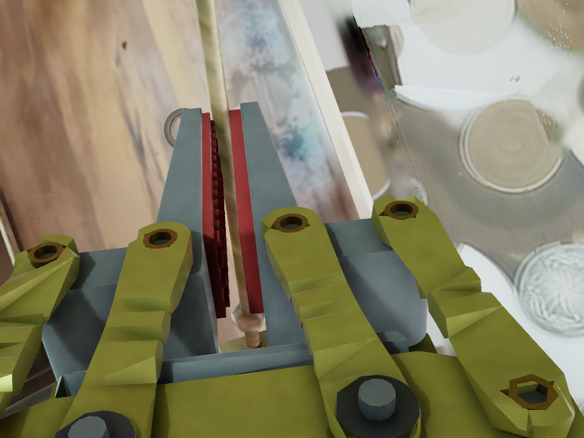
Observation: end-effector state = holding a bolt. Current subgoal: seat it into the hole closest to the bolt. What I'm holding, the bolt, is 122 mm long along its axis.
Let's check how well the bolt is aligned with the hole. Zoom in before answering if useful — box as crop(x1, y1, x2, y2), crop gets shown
crop(130, 240, 300, 410)
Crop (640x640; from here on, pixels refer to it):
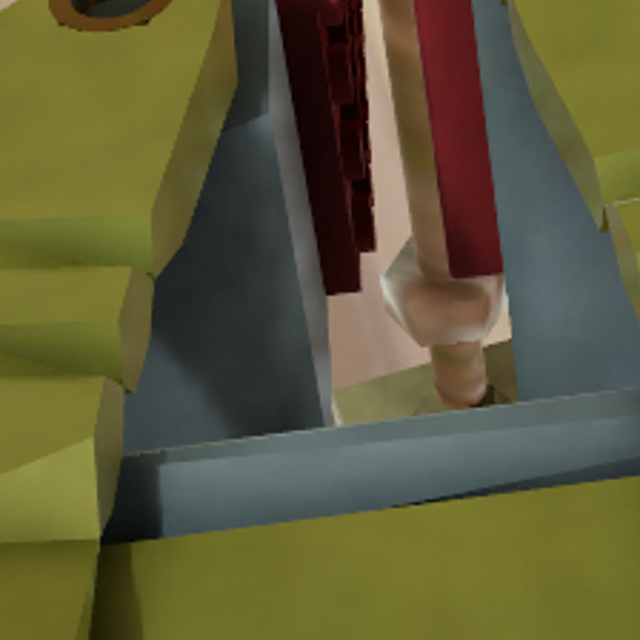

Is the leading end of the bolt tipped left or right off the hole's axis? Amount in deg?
Left, 1 deg

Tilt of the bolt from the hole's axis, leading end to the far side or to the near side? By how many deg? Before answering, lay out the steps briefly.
Leading end at [461, 388]
30 mm back along its center line: [425, 127]
If it were straight, that would be at [416, 104]
The difference has a component of 22.1 px to the near side
At about 7.14 px/mm, that's 22.1 / 7.14 = 3.1 mm
Its back end leans asin(3.1 / 30) = 6° that way, so its leading end points to the far side
=> Far side, 6 deg

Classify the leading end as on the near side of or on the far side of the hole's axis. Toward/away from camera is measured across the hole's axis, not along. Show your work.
Leading end at [461, 388], hole at [463, 428]
Gap along the axis ≈ 1.4 mm
Pushed straight in, it lands at [463, 401]
Its miss has a component of 26.6 px to the far side
Scale that way ≈ 7.77 px/mm
Offset = 26.6 / 7.77 = 3.4 mm
=> Far side

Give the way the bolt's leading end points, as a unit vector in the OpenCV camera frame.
[0.06, 0.80, 0.60]
